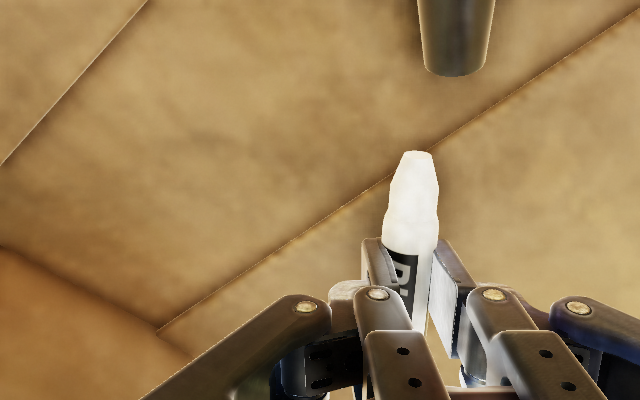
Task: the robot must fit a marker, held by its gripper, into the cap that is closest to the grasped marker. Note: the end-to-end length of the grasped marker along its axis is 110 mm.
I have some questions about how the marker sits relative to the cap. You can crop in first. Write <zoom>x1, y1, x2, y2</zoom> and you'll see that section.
<zoom>190, 0, 570, 380</zoom>
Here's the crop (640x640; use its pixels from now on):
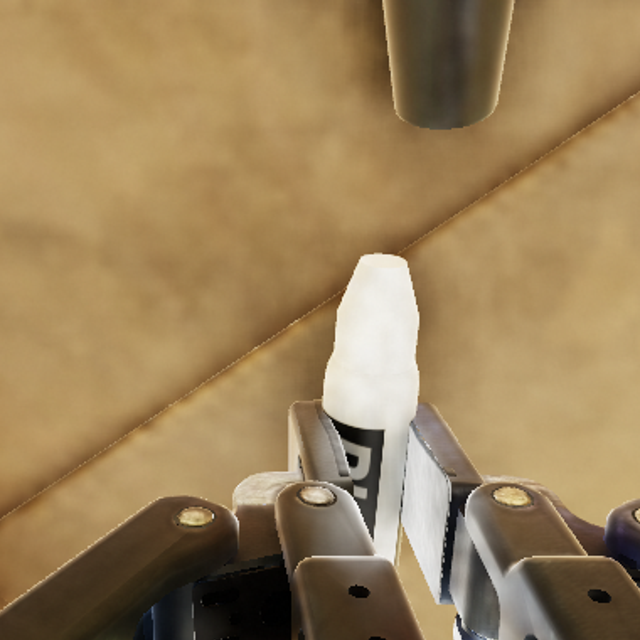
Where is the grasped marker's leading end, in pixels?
[383, 261]
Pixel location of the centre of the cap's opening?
[445, 105]
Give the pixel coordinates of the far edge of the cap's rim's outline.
[443, 85]
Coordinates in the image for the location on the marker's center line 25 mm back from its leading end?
[370, 389]
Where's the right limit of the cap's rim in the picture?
[494, 102]
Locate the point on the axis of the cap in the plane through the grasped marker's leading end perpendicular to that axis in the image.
[441, 245]
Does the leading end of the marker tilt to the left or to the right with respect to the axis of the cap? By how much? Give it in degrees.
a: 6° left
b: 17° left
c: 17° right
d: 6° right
d
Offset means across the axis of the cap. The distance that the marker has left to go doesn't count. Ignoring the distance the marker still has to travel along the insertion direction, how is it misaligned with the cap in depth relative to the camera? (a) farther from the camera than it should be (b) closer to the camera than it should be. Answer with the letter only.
b
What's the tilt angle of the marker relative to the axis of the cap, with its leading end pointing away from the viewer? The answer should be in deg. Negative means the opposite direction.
18
